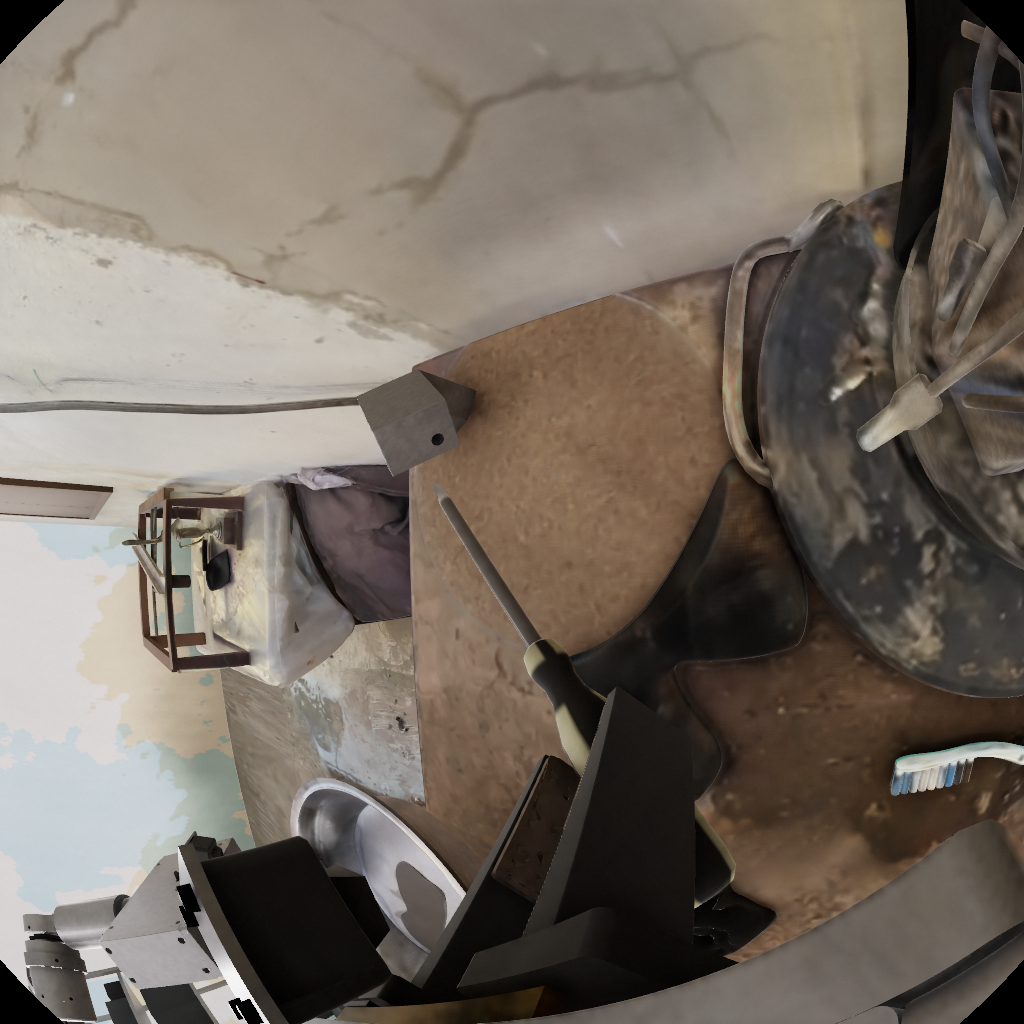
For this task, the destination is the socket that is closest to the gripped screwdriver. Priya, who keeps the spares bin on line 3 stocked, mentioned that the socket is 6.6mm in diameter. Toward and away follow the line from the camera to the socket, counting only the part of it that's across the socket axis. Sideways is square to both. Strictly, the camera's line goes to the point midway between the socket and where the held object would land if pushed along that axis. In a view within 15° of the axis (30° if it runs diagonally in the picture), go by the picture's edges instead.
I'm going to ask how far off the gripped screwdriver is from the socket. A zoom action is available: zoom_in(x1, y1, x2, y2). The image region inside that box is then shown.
zoom_in(370, 390, 520, 540)
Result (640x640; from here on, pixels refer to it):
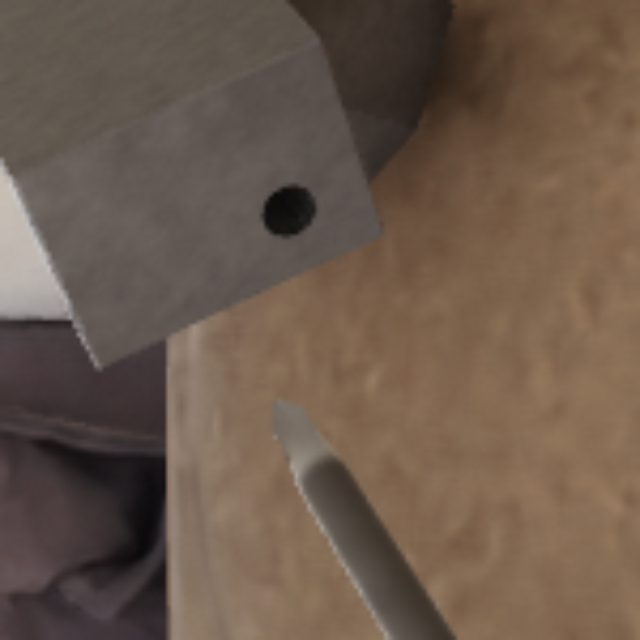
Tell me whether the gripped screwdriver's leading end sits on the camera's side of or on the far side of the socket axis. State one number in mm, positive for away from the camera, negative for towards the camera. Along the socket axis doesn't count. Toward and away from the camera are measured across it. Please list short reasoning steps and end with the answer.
Leading end at (277, 403), socket at (289, 211)
Gap along the axis ≈ 27.0 mm
Pushed straight in, it lands at (203, 282)
Its miss has a component of 10.1 px away from the camera
Scale that way ≈ 7.41 px/mm
Offset = 10.1 / 7.41 = 1.4 mm
=> 1.4
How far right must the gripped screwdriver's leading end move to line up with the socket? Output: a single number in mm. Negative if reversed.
12.6
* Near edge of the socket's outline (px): (276, 190)
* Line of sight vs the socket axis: 32°
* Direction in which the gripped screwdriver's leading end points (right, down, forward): [-0.45, -0.59, 0.67]
